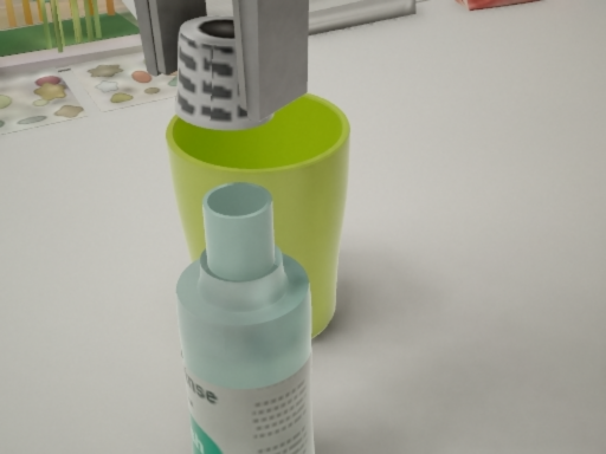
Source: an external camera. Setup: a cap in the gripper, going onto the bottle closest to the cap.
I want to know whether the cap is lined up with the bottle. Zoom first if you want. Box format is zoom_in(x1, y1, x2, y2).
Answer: zoom_in(60, 0, 400, 340)
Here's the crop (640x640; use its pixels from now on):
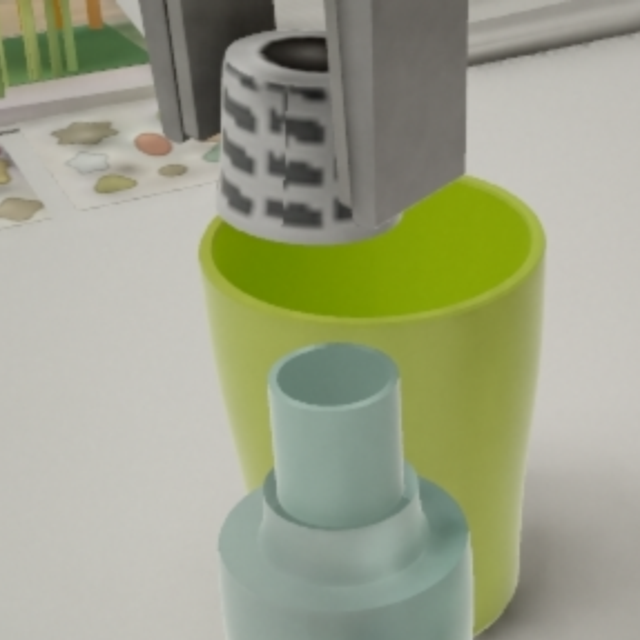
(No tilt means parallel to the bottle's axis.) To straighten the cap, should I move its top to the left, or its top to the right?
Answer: Top to the left
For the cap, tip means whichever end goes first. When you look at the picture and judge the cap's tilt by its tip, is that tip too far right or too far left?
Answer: The tip is too far left.
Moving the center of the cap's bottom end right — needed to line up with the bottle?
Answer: Yes
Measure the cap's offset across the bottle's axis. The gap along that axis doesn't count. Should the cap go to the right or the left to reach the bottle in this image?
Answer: The right
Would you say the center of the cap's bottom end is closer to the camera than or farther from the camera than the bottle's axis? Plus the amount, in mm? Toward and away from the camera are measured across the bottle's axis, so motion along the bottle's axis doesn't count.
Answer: Farther, 6.0 mm
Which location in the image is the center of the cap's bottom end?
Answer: (309, 206)
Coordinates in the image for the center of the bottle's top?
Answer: (333, 375)
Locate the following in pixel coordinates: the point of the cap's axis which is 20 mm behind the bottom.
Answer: (313, 76)
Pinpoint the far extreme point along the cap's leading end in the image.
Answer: (306, 171)
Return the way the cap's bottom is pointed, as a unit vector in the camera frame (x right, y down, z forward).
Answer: [-0.07, 0.87, 0.50]
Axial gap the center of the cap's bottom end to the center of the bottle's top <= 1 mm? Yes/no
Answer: No
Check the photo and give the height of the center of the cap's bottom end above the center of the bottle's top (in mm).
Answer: 25.7 mm
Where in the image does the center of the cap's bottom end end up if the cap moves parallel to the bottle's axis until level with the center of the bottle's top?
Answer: (319, 356)
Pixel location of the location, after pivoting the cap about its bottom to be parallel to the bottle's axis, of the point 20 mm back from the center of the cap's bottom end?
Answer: (300, 78)
